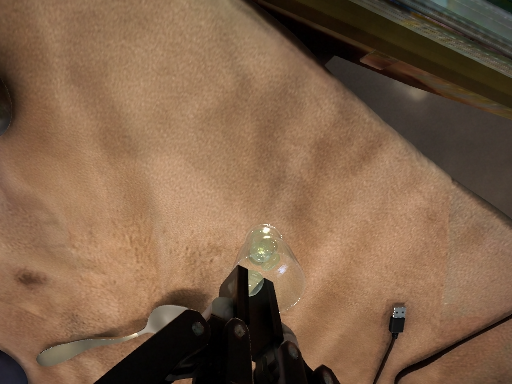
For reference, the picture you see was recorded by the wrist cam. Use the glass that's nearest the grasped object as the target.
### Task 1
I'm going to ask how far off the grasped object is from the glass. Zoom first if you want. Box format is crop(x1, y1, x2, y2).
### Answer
crop(150, 174, 360, 384)
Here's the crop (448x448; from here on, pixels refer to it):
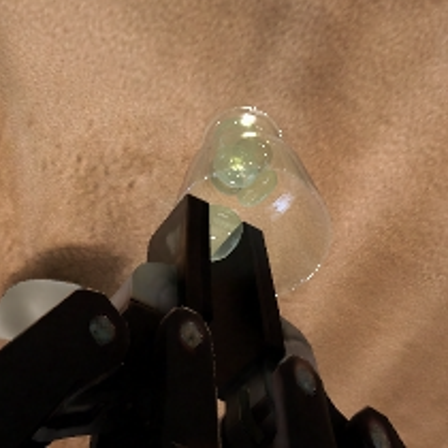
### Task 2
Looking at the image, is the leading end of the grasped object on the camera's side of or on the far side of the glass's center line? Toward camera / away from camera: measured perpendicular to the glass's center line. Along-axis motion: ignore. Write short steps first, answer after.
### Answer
Leading end at (211, 224), glass at (250, 236)
Gap along the axis ≈ 4.1 mm
Pushed straight in, it lands at (211, 215)
Its miss has a component of 22.8 px towards the camera
Scale that way ≈ 2.72 px/mm
Offset = 22.8 / 2.72 = 8.4 mm
Answer: Camera's side
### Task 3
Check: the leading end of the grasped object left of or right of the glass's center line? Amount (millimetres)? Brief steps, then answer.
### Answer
Leading end at (211, 224), glass at (250, 236)
Gap along the axis ≈ 4.1 mm
Pushed straight in, it lands at (211, 215)
Its miss has a component of 38.1 px left
Scale that way ≈ 3.24 px/mm
Offset = 38.1 / 3.24 = 11.8 mm
Answer: 11.8 mm left
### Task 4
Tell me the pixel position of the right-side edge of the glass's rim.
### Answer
(327, 234)
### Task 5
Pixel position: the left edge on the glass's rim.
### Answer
(172, 239)
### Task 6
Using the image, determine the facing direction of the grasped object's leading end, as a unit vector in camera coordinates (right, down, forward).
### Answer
[-0.03, -0.33, 0.94]
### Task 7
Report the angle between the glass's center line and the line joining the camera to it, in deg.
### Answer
40
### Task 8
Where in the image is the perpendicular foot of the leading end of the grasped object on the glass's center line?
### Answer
(251, 246)
